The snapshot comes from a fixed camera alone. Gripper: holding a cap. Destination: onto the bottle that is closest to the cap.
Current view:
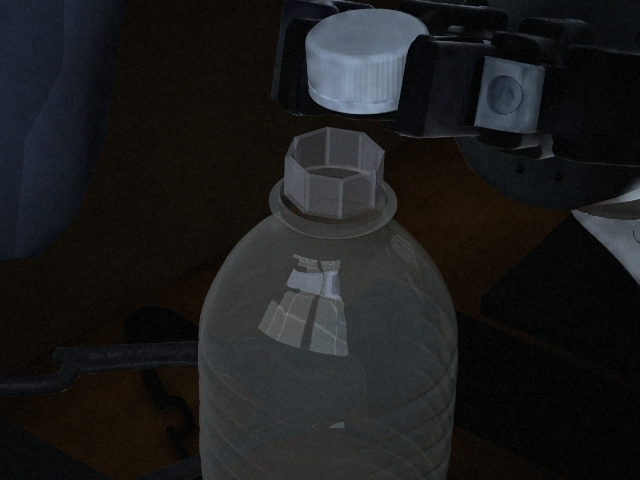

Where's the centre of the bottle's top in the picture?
(334, 153)
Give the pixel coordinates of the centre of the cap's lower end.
(370, 87)
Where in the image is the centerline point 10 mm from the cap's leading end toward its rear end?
(367, 47)
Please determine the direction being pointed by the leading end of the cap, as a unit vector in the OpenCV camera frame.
[0.07, 0.86, 0.50]
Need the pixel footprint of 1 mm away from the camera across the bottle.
2.4
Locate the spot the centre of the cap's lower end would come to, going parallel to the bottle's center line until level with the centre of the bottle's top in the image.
(367, 131)
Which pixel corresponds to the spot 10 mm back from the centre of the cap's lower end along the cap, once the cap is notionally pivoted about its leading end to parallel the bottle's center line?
(372, 49)
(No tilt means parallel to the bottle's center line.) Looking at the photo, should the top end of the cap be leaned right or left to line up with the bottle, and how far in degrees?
Right, 5.7°
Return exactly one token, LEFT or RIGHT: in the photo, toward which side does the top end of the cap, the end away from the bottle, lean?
LEFT
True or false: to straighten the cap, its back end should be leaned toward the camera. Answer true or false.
true
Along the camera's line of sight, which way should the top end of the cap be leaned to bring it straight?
Toward the camera
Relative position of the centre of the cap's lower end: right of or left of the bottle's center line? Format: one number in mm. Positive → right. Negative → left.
7.5
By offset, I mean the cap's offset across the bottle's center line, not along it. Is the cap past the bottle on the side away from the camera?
Yes
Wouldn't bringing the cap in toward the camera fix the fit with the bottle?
Yes
